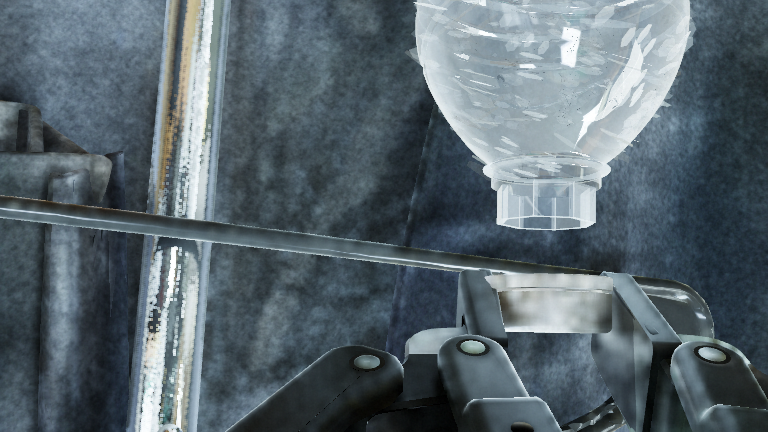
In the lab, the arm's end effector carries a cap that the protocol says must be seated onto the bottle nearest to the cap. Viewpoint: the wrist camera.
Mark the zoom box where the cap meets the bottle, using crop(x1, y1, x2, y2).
crop(430, 180, 660, 410)
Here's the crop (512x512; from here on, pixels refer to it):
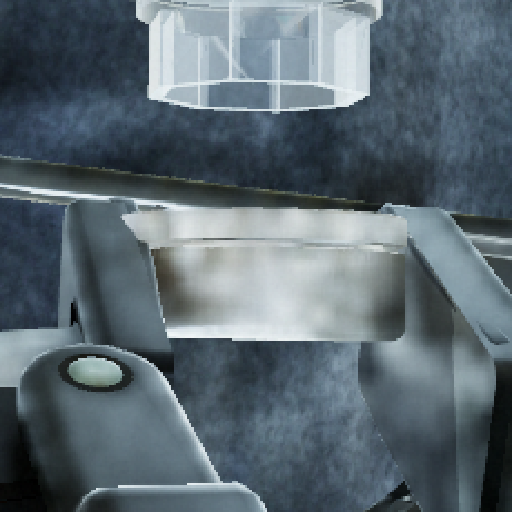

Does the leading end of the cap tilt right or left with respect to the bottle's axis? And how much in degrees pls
1° left

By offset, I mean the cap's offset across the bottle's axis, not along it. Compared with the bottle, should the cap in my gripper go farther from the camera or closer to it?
It should go farther from the camera.

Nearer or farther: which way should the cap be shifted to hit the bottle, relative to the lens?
Farther
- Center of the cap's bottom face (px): (259, 218)
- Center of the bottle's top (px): (255, 96)
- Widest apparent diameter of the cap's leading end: 289 px
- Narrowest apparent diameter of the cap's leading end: 19 px
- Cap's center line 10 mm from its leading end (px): (260, 319)
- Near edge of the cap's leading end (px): (259, 208)
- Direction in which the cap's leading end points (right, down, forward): [0.02, -0.99, 0.15]
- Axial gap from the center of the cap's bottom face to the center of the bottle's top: 13.4 mm
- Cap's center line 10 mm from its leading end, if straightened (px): (258, 318)
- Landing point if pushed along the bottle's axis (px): (260, 86)
